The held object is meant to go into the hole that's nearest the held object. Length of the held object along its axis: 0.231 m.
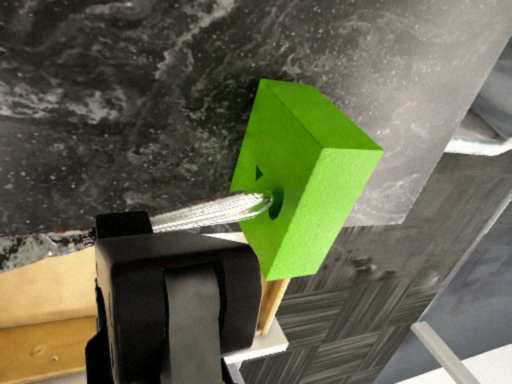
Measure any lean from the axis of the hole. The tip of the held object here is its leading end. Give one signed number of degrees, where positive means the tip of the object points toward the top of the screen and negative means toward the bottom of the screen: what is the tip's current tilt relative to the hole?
6.7
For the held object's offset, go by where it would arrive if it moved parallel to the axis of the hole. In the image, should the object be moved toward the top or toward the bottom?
Bottom
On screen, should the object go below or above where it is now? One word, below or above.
below
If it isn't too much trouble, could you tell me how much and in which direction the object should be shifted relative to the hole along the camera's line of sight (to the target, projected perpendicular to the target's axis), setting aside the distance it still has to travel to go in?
3.7 mm toward the camera
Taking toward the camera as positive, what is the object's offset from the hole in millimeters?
-3.7 mm
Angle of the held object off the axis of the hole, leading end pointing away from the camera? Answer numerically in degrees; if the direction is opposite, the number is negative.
8.4
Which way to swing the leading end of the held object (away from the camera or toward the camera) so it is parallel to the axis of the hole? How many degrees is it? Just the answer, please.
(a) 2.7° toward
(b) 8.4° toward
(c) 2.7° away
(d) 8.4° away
b
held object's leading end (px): [272, 199]
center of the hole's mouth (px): [275, 202]
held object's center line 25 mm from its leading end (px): [236, 205]
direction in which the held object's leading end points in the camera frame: [0.81, -0.13, 0.57]
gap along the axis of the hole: 0.5 mm
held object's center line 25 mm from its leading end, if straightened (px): [233, 200]
